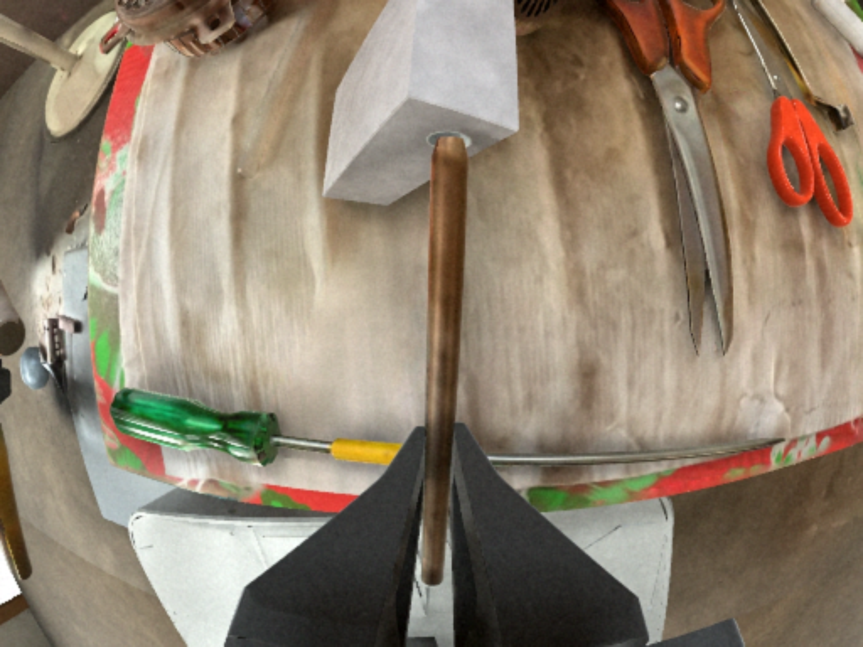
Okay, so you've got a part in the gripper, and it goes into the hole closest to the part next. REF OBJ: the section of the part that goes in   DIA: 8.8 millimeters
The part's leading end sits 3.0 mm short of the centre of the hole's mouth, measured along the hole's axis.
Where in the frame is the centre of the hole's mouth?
(449, 140)

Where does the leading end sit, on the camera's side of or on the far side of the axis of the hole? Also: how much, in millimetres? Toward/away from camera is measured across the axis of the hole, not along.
camera's side, 7.8 mm

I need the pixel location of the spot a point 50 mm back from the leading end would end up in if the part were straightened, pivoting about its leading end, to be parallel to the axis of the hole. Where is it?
(439, 353)

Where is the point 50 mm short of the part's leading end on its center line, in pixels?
(443, 339)

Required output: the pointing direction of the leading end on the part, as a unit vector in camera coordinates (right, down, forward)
[0.03, -0.95, -0.32]

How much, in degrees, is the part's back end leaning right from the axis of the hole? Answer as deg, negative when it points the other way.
1

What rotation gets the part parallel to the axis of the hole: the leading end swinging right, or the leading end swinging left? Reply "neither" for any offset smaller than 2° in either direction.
neither

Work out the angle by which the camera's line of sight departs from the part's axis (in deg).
81°

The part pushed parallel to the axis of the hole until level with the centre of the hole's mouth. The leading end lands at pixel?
(450, 127)

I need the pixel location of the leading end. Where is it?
(450, 138)

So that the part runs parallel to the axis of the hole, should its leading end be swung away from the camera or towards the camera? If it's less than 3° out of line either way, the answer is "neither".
away

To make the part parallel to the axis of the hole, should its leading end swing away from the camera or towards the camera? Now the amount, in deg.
away, 17°
